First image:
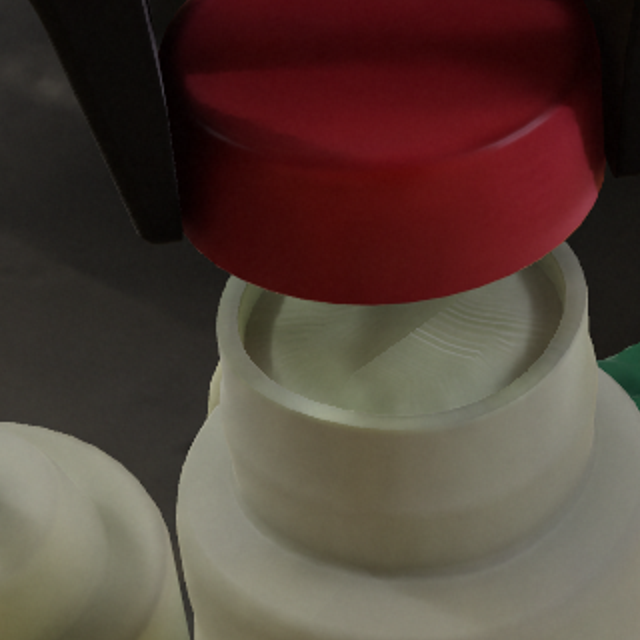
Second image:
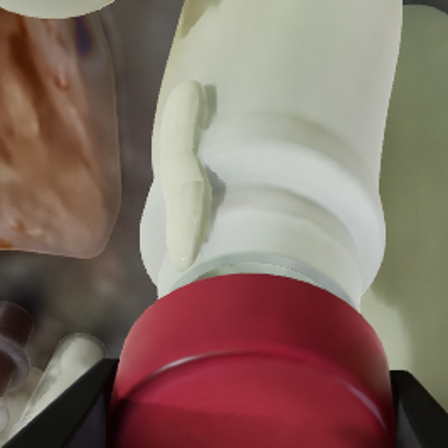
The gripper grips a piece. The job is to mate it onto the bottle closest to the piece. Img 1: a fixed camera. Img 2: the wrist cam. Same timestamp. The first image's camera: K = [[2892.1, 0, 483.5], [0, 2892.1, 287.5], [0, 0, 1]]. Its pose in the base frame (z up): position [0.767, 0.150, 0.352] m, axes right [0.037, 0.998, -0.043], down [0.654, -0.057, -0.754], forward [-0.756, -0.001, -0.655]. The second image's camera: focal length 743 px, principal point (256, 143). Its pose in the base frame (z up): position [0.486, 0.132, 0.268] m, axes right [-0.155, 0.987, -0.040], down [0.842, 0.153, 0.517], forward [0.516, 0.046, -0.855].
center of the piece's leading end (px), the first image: (386, 168)
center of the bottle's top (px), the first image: (395, 299)
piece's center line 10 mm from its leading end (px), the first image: (378, 73)
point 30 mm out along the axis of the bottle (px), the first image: (372, 24)
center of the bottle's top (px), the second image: (253, 333)
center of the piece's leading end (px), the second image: (253, 378)
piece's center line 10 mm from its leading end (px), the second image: (250, 436)
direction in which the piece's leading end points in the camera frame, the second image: [0.04, -0.49, 0.87]
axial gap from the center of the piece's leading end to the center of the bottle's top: 12.1 mm
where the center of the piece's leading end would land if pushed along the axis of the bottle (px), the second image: (257, 317)
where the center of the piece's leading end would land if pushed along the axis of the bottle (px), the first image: (395, 272)
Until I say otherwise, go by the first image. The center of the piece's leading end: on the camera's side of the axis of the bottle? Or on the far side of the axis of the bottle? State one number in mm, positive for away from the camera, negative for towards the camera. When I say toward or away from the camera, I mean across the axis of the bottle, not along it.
3.6
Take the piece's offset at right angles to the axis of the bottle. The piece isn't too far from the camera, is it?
Yes, it is.
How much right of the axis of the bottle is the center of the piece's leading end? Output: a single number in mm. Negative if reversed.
0.2
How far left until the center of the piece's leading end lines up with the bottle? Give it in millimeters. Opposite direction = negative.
0.2
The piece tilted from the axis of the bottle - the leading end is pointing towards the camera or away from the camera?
towards
